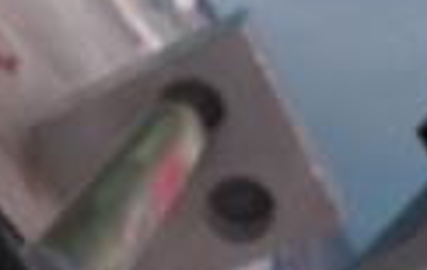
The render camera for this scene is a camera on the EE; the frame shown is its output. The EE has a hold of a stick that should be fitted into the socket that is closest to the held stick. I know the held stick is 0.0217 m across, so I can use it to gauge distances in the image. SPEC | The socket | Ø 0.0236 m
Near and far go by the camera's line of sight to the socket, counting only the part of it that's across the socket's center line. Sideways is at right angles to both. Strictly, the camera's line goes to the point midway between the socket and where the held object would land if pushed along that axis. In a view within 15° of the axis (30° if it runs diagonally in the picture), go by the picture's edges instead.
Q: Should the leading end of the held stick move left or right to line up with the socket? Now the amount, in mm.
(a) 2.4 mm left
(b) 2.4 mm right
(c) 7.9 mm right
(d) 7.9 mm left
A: b
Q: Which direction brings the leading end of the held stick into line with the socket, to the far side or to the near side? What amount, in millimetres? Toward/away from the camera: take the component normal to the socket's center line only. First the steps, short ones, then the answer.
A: Leading end at (171, 133), socket at (188, 112)
Gap along the axis ≈ 15.7 mm
Pushed straight in, it lands at (177, 120)
Its miss has a component of 11.4 px to the far side
Scale that way ≈ 2.94 px/mm
Offset = 11.4 / 2.94 = 3.9 mm
=> Near side, 3.9 mm
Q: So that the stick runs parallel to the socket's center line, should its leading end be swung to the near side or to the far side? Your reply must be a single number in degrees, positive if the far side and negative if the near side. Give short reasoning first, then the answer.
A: Leading end at (171, 133)
50 mm back along its center line: (124, 198)
If it were straight, that would be at (148, 184)
The difference has a component of 23.5 px to the far side
At about 3.59 px/mm, that's 23.5 / 3.59 = 6.5 mm
Its tail end leans asin(6.5 / 50) = 7° that way, so its leading end points to the near side
=> 7
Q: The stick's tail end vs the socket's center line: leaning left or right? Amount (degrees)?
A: Left, 5°
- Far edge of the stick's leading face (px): (159, 162)
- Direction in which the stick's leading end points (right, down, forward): [0.33, -0.28, 0.90]
